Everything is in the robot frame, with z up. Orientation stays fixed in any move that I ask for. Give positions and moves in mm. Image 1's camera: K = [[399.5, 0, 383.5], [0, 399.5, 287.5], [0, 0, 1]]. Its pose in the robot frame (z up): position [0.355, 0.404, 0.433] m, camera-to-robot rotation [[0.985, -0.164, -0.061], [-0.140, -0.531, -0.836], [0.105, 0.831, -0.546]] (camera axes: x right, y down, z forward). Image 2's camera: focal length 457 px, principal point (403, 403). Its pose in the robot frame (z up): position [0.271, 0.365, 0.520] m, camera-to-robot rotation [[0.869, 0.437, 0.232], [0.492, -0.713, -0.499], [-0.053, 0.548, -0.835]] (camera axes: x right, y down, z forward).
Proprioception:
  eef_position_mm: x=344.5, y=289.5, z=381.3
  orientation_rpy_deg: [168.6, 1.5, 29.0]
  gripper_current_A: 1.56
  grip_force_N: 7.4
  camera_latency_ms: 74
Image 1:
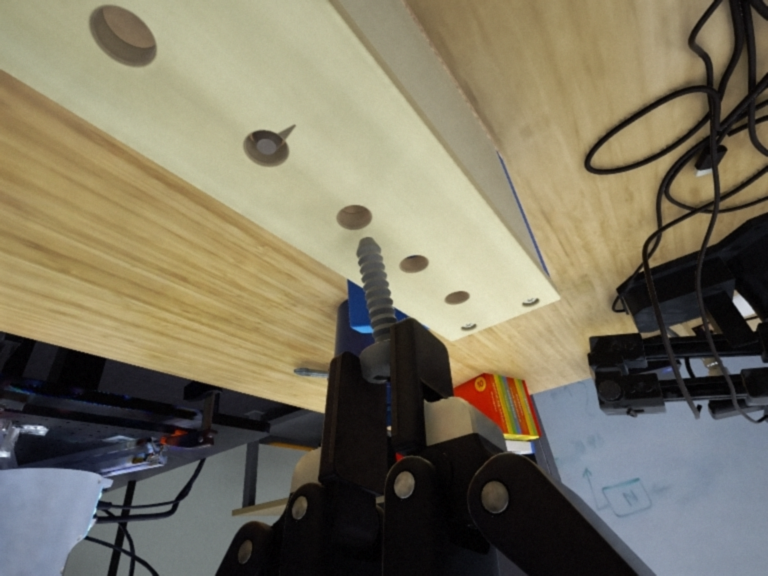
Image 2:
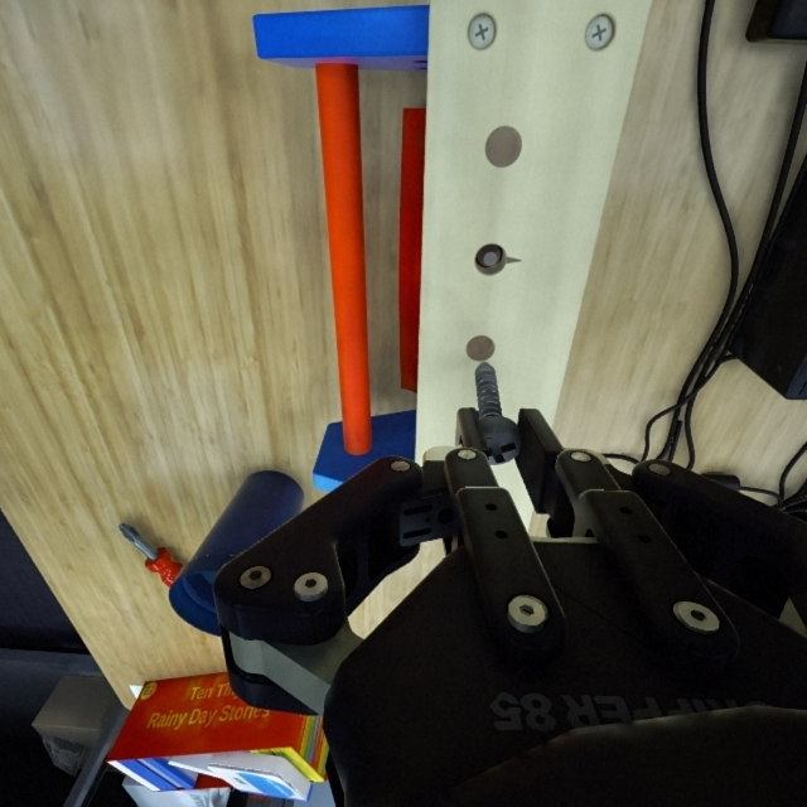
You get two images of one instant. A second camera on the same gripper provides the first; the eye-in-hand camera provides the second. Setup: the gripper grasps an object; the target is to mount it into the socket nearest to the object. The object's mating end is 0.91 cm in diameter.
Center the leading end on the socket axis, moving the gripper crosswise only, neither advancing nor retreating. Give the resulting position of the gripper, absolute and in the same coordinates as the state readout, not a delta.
x=341.3, y=292.7, z=381.3
